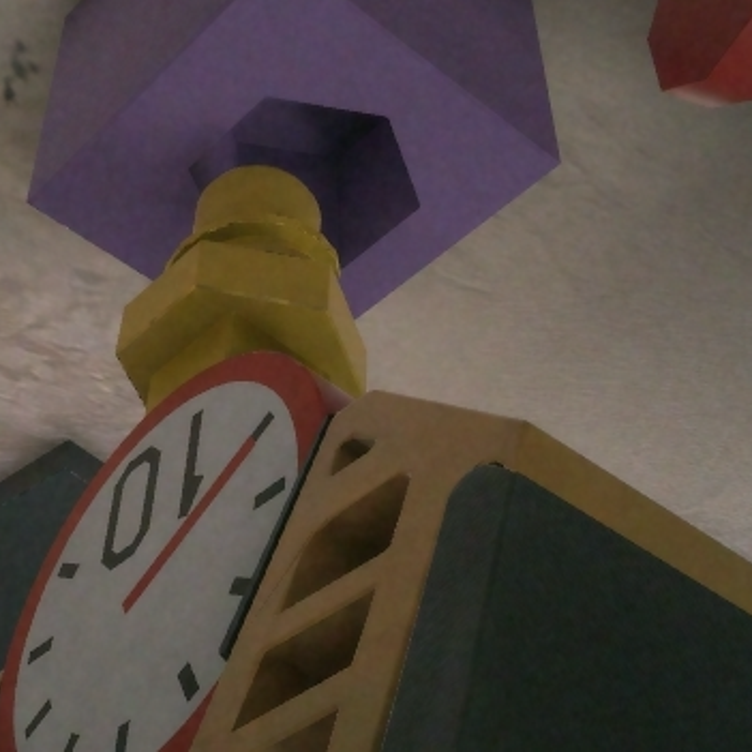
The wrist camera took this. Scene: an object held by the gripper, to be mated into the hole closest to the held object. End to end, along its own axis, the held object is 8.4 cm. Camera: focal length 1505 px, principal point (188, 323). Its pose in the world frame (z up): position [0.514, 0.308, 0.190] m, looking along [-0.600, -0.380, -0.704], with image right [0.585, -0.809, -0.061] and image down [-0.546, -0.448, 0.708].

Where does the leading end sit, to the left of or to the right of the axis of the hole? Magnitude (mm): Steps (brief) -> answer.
Leading end at (259, 207), hole at (305, 187)
Gap along the axis ≈ 7.9 mm
Pushed straight in, it lands at (261, 165)
Its miss has a component of 44.6 px to the left
Scale that way ≈ 7.97 px/mm
Offset = 44.6 / 7.97 = 5.6 mm
Final answer: 5.6 mm left
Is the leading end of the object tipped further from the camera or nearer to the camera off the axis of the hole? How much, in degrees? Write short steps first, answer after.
If it were straight, the object would be seen about 41° from end-on
It's seen about 39° from end-on
Its back end leans 41 - 39 = 2° nearer to the camera, so its leading end points further from the camera
Final answer: 2° further
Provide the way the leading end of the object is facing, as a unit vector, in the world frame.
[0.01, -0.05, -1.00]
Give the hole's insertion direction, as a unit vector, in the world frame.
[0.00, 0.00, -1.00]
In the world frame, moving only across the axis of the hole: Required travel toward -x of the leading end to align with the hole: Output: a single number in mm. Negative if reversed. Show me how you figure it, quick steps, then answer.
Move to the right ≈ 5.6 mm, along [0.61, -0.80, 0.00]
Move further from the camera ≈ 3.4 mm, along [-0.80, -0.61, 0.00]
x: 5.6 × 0.61 + 3.4 × -0.8 = 0.7 mm
Final answer: -0.7
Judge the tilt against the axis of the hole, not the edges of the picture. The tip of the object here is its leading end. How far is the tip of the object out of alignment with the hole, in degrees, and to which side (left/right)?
2 degrees, right
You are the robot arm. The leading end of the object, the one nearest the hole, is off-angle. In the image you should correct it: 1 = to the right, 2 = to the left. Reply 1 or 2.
2
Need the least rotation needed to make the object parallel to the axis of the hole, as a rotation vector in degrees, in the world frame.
[3, 0, 0]
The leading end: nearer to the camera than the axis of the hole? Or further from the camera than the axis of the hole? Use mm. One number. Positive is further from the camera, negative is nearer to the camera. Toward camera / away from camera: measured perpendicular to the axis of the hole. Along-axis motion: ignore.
-3.4
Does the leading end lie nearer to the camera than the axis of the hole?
yes
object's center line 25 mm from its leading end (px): (243, 351)
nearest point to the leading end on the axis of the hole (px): (304, 229)
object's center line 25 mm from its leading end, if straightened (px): (252, 355)
